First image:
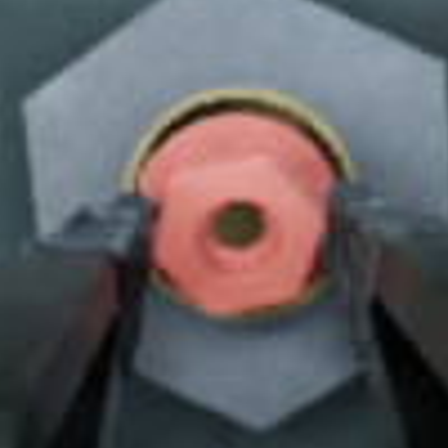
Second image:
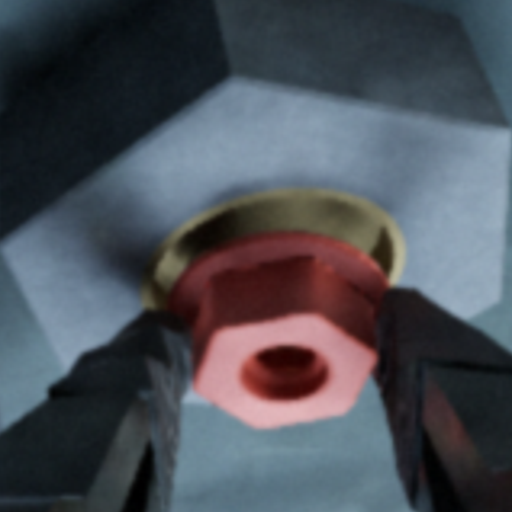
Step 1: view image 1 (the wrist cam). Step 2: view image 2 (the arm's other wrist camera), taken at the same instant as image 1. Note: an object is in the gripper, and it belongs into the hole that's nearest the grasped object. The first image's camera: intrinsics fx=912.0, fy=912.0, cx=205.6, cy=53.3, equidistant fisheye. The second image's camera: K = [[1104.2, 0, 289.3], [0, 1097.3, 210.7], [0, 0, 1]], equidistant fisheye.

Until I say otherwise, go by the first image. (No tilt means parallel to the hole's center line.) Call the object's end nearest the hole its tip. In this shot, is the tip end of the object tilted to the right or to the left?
It's tilted to the left.
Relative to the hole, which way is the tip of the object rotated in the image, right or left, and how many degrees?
Left, 8 degrees
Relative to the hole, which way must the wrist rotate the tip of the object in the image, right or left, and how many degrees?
Right, 8 degrees
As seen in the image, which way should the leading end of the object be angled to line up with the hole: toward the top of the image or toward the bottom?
bottom
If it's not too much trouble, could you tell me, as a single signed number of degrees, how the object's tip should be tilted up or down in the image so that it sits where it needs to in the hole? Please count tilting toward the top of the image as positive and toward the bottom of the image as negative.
-8°
